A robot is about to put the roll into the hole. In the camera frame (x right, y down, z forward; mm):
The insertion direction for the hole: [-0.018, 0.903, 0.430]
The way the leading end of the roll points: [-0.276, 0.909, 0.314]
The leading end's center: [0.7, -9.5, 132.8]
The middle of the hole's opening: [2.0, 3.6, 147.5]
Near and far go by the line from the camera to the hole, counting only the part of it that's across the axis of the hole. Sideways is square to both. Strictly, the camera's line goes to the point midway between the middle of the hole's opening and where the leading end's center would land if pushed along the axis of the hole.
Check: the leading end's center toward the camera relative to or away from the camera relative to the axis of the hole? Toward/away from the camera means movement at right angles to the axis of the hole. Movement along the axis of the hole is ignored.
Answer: Toward
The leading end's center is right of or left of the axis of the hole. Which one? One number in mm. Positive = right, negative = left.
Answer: -1.5
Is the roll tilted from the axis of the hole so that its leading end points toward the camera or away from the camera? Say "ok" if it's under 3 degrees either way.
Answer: Toward
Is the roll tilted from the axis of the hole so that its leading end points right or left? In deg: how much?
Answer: Left, 15 degrees
